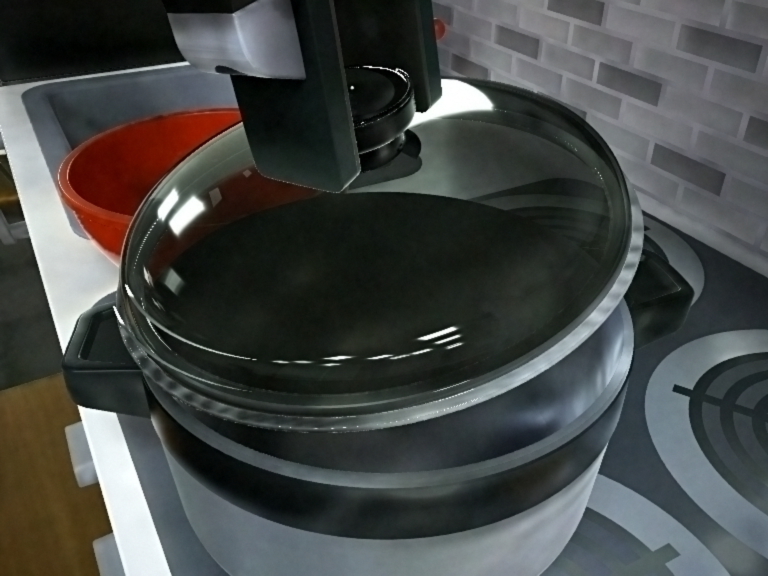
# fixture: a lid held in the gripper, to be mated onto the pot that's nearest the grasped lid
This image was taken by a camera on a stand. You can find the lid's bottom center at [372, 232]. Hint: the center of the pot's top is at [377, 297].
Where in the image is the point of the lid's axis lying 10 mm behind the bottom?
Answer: [364, 197]
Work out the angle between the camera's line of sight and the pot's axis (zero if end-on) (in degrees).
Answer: 56
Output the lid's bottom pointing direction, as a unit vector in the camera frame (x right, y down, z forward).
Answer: [0.17, 0.76, 0.63]
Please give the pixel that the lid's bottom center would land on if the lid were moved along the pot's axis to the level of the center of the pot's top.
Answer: [372, 298]
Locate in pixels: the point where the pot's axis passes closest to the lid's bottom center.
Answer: [377, 232]
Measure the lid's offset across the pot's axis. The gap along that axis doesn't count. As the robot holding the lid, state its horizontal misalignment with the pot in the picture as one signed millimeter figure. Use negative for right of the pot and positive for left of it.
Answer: +1 mm
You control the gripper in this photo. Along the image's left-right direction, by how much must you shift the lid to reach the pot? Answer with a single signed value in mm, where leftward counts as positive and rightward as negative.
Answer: -1 mm
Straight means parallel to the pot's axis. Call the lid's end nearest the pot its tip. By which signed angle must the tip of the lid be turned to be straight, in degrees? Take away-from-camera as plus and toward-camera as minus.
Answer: -6°
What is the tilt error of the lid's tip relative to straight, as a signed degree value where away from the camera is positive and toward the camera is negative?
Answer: +6°
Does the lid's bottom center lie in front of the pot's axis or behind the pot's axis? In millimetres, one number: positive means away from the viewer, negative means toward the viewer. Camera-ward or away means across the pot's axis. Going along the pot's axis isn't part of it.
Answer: 0
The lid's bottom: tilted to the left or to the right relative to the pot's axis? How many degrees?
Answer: 10° right
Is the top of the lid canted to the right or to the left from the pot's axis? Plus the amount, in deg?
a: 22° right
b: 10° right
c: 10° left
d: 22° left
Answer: c
